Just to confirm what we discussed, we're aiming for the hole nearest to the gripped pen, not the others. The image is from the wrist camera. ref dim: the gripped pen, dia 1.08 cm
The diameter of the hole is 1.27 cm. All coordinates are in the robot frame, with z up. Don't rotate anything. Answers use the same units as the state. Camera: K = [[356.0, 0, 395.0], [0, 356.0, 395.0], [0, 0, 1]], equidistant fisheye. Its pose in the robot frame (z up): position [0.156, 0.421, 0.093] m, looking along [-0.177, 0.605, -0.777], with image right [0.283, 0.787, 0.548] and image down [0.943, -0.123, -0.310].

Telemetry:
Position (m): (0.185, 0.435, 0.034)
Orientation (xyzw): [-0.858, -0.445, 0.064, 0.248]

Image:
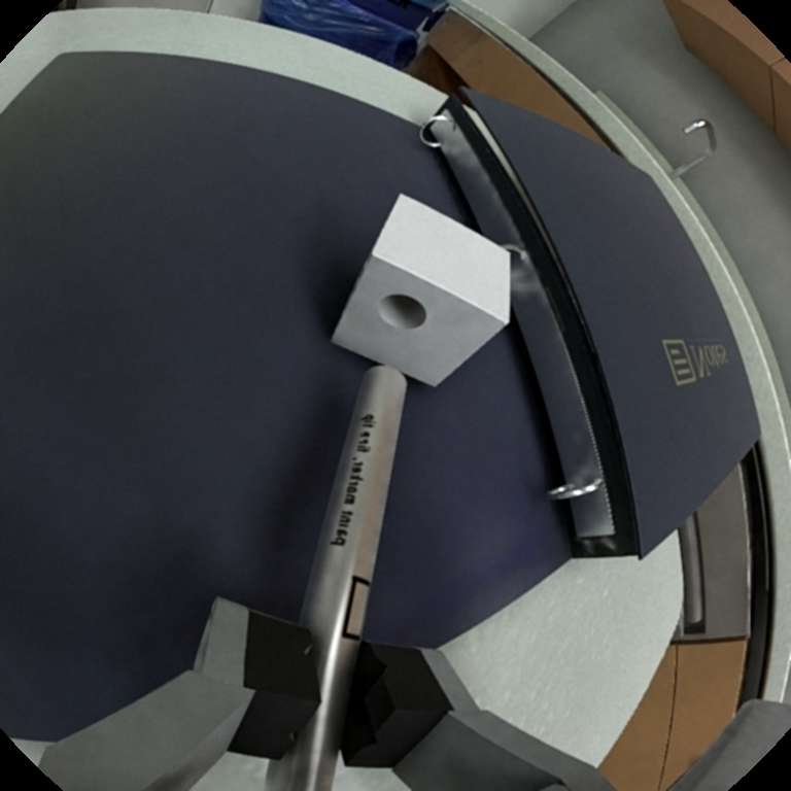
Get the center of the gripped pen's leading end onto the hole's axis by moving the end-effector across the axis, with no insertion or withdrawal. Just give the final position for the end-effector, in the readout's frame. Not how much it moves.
(0.183, 0.432, 0.041)
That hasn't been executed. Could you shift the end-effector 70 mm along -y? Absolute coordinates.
(0.185, 0.365, 0.034)
